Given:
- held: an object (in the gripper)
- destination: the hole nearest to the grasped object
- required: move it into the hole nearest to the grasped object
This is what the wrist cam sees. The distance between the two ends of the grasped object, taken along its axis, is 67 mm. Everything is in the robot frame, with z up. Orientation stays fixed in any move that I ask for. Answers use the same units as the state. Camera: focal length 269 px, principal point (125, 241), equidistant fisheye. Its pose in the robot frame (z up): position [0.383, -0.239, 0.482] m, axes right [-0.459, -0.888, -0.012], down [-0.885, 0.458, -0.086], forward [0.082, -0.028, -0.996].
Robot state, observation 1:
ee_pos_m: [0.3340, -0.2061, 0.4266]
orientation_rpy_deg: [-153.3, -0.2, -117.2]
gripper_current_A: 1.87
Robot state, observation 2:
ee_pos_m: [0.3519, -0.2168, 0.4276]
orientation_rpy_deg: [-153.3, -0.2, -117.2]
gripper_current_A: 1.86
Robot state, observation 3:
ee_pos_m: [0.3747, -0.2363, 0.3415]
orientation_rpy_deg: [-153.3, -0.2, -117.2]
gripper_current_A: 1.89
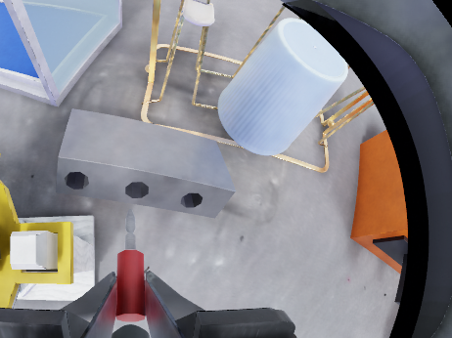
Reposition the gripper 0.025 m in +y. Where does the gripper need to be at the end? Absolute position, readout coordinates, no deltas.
[0.3747, -0.2113, 0.3415]
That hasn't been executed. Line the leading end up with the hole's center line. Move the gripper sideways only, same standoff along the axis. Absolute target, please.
[0.3719, -0.2403, 0.3402]
